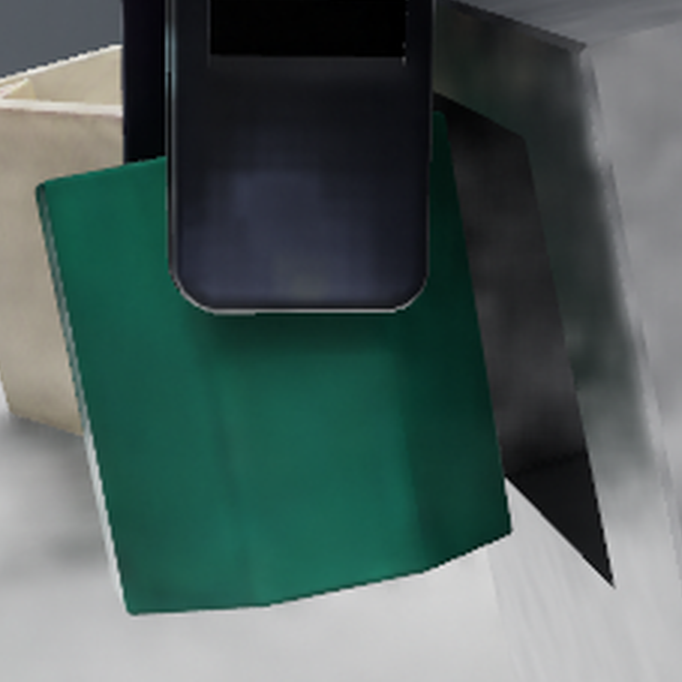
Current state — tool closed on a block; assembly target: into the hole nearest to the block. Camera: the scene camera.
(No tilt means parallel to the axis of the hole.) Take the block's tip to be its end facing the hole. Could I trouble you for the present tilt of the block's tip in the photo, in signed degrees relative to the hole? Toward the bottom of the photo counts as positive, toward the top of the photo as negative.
+5°
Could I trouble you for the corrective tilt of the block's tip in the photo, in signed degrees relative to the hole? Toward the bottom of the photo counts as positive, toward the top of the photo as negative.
-5°
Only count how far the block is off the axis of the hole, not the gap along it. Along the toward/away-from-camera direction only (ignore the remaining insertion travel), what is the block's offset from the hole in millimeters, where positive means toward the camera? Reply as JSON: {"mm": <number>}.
{"mm": -9.0}
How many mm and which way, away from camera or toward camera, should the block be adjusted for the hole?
9.0 mm toward the camera.
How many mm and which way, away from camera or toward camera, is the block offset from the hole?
9.0 mm away from the camera.
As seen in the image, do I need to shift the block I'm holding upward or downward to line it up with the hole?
downward
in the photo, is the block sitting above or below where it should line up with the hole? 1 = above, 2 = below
1
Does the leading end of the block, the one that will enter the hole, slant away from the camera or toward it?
away
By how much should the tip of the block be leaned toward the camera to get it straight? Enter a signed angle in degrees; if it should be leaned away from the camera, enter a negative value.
2°
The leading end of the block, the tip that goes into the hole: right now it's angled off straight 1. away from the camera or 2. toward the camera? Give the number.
1
